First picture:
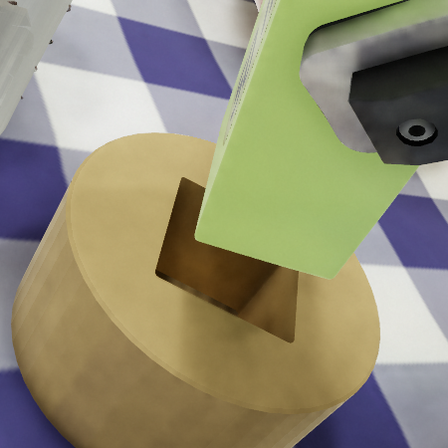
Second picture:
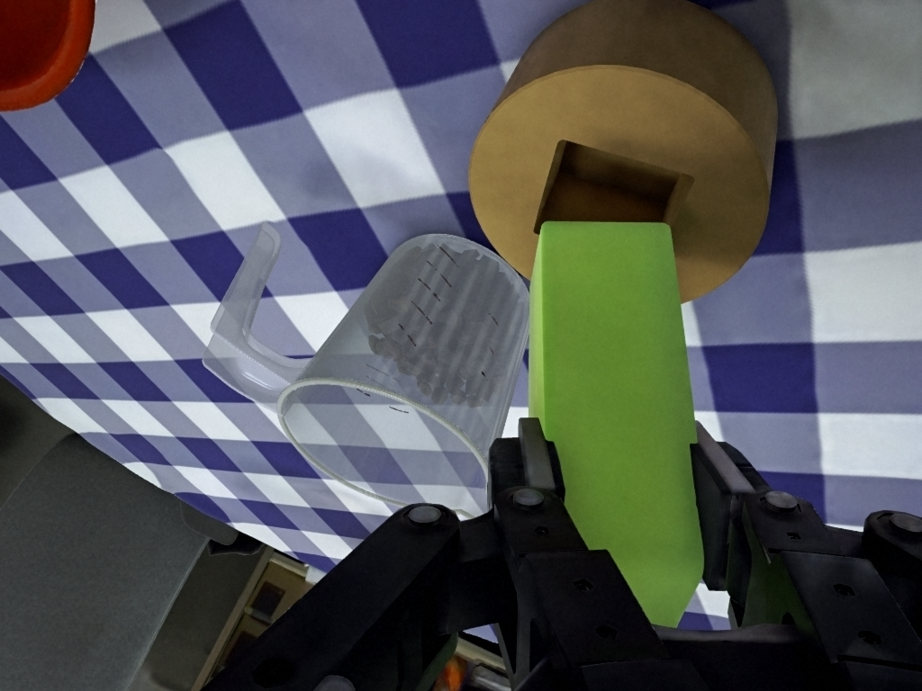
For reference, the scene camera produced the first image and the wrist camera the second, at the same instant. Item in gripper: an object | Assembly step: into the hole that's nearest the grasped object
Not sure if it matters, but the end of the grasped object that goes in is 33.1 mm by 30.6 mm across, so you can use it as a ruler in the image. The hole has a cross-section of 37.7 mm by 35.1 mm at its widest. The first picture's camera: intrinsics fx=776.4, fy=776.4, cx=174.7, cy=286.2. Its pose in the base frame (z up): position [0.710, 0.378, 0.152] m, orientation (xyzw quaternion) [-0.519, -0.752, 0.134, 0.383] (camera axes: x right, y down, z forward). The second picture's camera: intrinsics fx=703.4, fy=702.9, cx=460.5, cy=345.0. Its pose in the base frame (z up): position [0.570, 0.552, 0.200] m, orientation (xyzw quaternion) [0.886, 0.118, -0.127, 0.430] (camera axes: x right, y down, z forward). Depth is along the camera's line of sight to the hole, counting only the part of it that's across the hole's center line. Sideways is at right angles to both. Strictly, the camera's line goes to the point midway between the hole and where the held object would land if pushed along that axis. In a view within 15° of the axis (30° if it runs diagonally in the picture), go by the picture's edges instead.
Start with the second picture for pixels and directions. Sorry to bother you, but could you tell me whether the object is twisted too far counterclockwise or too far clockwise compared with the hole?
Counterclockwise
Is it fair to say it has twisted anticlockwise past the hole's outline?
Yes
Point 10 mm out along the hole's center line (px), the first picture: (256, 228)
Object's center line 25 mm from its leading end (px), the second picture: (600, 334)
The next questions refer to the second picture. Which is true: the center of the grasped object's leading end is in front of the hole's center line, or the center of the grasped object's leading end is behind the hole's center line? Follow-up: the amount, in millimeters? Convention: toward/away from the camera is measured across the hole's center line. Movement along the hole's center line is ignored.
Behind, 0.5 mm
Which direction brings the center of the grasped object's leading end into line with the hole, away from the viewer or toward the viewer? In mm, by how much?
Toward, 0.5 mm
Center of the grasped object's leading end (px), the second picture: (595, 250)
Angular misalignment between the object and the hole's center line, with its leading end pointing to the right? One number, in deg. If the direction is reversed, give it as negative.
-18
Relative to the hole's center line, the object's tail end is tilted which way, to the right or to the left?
Right
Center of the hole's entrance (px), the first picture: (234, 255)
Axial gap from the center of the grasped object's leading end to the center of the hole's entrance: 17.8 mm
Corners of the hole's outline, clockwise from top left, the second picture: (556, 136), (695, 177), (652, 270), (532, 232)
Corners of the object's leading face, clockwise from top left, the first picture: (221, 132), (344, 167), (328, 282), (194, 246)
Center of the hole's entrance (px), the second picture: (607, 207)
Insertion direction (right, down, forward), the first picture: [-0.44, 0.60, 0.67]
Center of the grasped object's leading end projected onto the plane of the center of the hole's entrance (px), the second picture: (608, 208)
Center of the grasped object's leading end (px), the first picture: (272, 205)
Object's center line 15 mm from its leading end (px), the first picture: (292, 166)
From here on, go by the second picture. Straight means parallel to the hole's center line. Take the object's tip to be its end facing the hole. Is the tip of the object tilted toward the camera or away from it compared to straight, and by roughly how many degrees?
Toward the camera, 14°
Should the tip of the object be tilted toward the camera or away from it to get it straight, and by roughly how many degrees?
Away from the camera, 14°
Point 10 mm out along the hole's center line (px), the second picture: (600, 229)
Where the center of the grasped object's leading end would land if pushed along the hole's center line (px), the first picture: (232, 256)
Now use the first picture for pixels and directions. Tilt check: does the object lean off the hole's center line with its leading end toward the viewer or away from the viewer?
Away
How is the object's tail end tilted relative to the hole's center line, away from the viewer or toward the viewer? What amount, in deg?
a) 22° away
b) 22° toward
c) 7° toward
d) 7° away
b
